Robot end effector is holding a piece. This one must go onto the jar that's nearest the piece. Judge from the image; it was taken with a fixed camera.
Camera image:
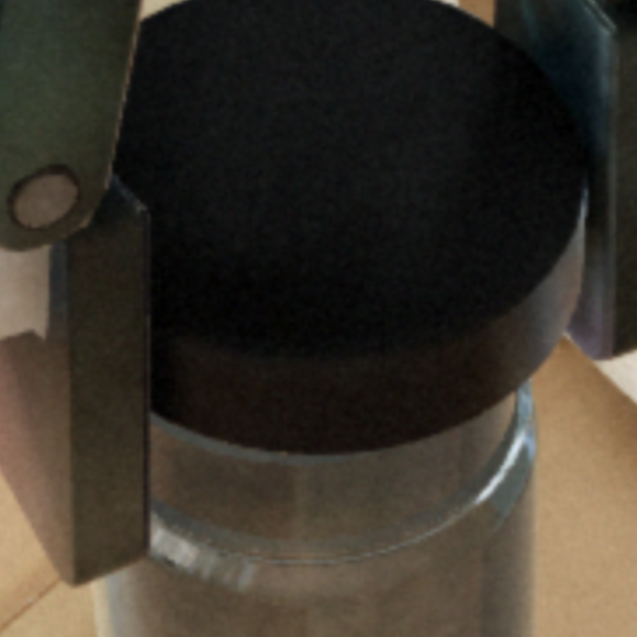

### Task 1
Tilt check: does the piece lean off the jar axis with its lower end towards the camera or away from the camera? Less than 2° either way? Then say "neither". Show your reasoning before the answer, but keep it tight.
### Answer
If it were straight, the piece would be seen about 47° from end-on
It's seen about 44° from end-on
Its back end leans 47 - 44 = 3° towards the camera, so its lower end points away from the camera
=> away

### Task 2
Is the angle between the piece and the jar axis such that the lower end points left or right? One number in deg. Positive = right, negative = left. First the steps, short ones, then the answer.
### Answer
Lower end at (316, 255)
10 mm back along its center line: (316, 167)
If it were straight, that would be at (312, 163)
The difference has a component of 3.6 px right
At about 12.63 px/mm, that's 3.6 / 12.63 = 0.3 mm
Its back end leans asin(0.3 / 10) = 2° that way, so its lower end points left
=> -2

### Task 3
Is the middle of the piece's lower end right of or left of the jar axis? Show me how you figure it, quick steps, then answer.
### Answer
Lower end at (316, 255), jar at (302, 308)
Gap along the axis ≈ 7.8 mm
Pushed straight on, it lands at (320, 324)
Its miss has a component of 16.6 px right
Scale that way ≈ 12.08 px/mm
Offset = 16.6 / 12.08 = 1.4 mm
=> right

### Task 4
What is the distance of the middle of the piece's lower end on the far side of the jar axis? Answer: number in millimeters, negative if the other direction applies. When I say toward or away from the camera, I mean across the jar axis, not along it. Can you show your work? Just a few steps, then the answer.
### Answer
Lower end at (316, 255), jar at (302, 308)
Gap along the axis ≈ 7.8 mm
Pushed straight on, it lands at (320, 324)
Its miss has a component of 16.8 px towards the camera
Scale that way ≈ 8.49 px/mm
Offset = 16.8 / 8.49 = 2.0 mm
=> -2.0
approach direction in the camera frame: [-0.03, 0.61, 0.79]
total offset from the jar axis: 2.4 mm
